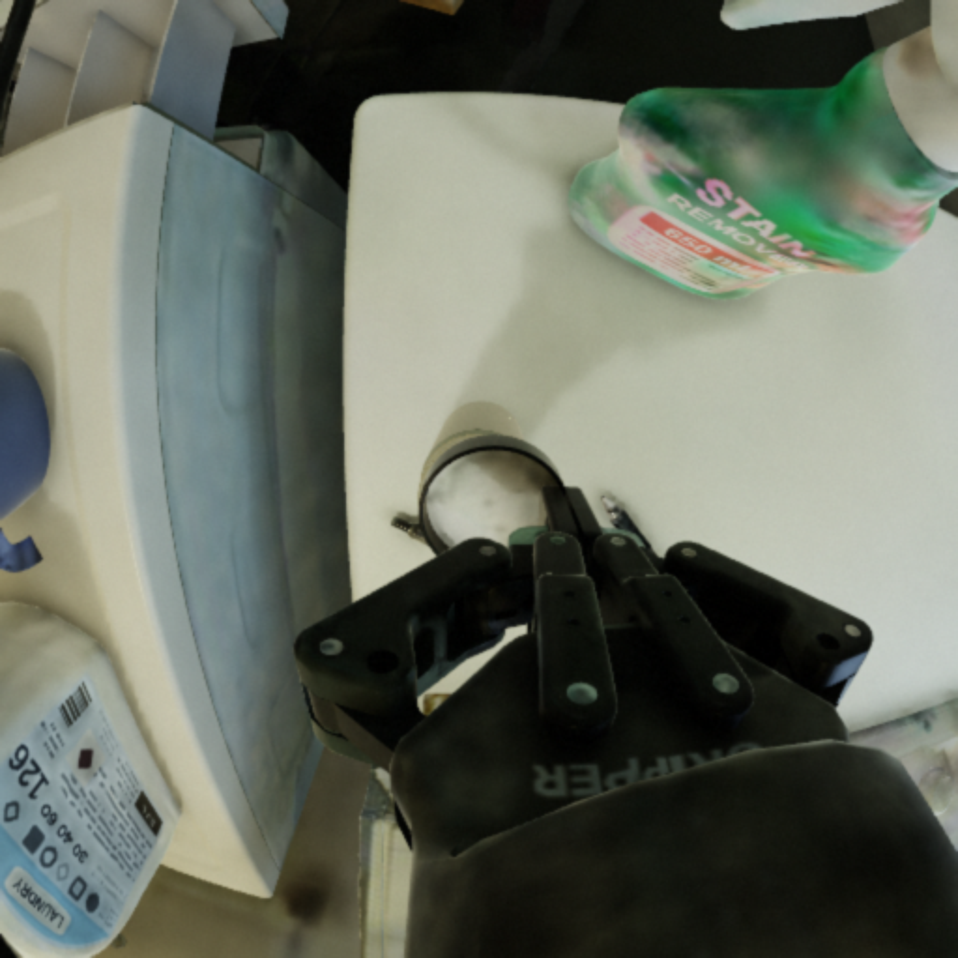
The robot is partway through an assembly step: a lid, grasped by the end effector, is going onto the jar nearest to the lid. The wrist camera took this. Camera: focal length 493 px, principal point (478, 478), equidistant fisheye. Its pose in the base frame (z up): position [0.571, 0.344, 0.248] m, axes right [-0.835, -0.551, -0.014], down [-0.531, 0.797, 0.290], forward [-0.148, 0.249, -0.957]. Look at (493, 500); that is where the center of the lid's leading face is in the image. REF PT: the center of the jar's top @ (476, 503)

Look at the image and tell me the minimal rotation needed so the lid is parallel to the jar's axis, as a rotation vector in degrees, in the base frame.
[4, 3, 0]

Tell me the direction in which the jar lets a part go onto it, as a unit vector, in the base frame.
[0.00, 0.00, -1.00]

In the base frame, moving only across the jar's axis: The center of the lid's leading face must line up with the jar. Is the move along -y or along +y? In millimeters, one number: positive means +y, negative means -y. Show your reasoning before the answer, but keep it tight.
Move right ≈ -6.1 mm, along [-0.84, -0.55, 0.00]
Move farther from the camera ≈ 1.9 mm, along [-0.55, 0.84, 0.00]
y: -6.1 × -0.55 + 1.9 × 0.84 = 5.0 mm
Answer: +5.0

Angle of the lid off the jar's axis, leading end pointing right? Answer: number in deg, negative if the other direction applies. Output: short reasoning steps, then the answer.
Leading end at (493, 500)
10 mm back along its center line: (494, 513)
If it were straight, that would be at (494, 510)
The difference has a component of 0.3 px right
At about 2.93 px/mm, that's 0.3 / 2.93 = 0.1 mm
Its back end leans asin(0.1 / 10) = 1° that way, so its leading end points left
Answer: -1

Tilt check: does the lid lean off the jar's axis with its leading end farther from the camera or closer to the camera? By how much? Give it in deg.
Closer, 5 deg

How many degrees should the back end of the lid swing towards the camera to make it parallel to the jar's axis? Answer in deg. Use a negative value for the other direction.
+5

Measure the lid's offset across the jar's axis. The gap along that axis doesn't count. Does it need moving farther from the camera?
Yes.

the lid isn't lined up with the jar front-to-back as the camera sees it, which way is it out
forward, toward the camera

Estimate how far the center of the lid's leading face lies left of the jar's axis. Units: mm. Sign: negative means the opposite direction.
-6.1

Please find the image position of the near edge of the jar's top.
(476, 444)

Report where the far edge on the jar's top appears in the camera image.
(476, 557)

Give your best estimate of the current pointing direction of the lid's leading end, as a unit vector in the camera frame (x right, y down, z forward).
[0.00, -0.38, 0.93]

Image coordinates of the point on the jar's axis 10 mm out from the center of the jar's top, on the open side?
(476, 512)

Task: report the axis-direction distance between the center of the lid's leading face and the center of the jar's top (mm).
2.8 mm

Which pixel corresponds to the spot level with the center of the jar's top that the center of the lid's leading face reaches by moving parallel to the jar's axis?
(493, 498)

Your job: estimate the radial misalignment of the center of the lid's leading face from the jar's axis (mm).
6.4 mm
